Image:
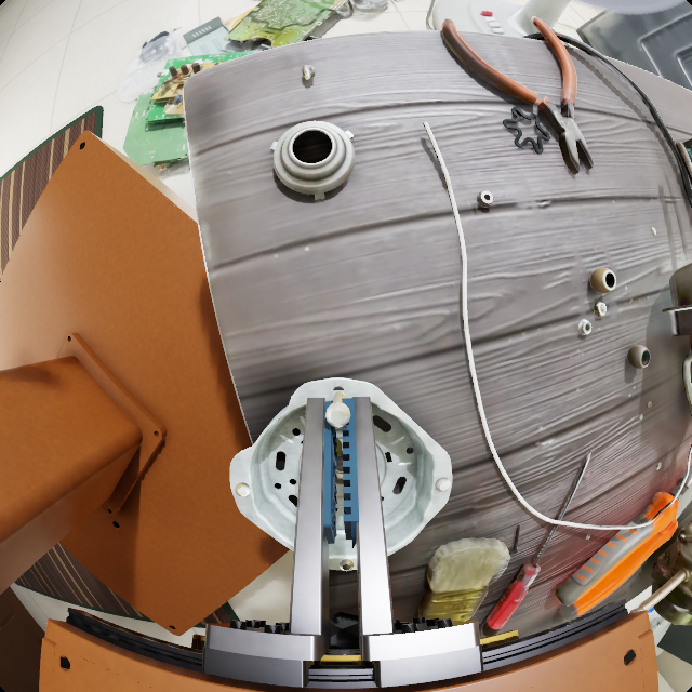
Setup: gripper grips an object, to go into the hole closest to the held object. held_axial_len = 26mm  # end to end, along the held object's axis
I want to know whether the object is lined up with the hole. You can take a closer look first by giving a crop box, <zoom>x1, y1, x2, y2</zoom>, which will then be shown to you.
<zoom>280, 330, 390, 440</zoom>
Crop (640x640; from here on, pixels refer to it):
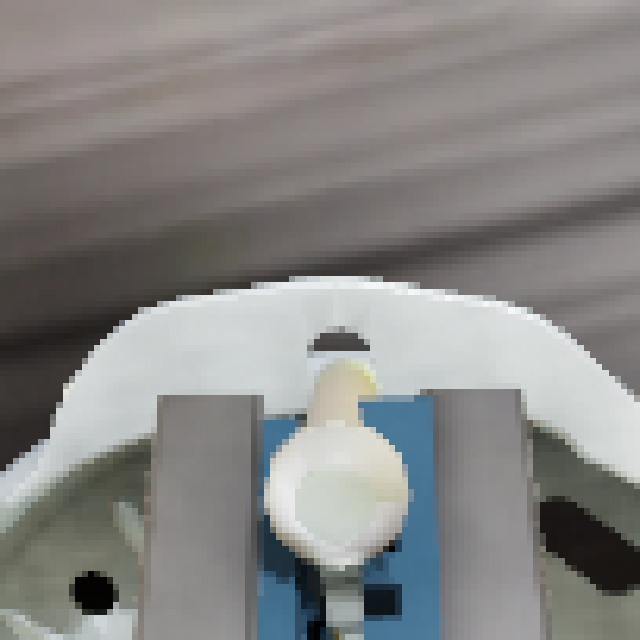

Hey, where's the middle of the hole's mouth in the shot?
[339, 360]

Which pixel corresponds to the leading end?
[345, 386]

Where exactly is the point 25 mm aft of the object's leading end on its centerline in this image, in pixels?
[336, 498]

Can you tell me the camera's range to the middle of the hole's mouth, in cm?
13.6 cm

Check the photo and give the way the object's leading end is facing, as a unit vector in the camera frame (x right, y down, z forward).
[0.00, -0.08, 1.00]

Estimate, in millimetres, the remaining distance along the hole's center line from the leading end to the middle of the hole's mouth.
Can't tell exactly when looking along the axis: probably 4 to 19 mm. A look from the side would settle it.

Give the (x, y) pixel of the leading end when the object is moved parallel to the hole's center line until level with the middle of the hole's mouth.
[346, 338]

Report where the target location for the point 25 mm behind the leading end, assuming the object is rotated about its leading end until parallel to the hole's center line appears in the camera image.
[344, 510]

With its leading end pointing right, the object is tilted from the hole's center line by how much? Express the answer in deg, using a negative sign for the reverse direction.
+1

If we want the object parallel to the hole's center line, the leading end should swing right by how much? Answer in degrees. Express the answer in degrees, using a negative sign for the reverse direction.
-1

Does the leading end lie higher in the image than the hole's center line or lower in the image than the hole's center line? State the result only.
higher

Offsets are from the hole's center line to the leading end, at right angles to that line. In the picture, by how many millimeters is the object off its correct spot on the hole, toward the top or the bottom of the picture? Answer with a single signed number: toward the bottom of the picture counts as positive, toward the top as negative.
-2 mm
